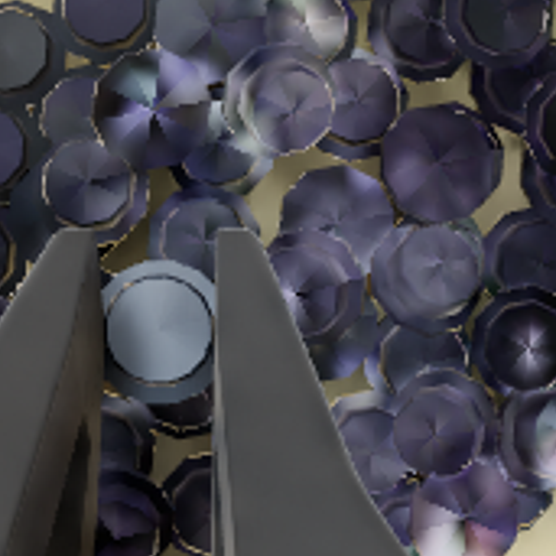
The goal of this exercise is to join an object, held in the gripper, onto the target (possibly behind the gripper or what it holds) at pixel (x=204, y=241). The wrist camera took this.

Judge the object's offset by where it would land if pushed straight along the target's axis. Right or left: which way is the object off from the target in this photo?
It's off to the left.
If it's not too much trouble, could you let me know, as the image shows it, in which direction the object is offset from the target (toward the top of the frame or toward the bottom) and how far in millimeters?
Toward the bottom of the frame, 8.5 mm
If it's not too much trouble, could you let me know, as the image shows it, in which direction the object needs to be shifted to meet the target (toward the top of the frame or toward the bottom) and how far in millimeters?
Toward the top of the frame, 8.5 mm
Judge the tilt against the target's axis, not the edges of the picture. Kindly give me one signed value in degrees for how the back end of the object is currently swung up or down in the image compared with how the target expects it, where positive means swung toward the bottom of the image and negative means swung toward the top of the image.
-7°
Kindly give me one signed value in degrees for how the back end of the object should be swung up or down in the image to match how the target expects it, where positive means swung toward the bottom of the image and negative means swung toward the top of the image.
+7°
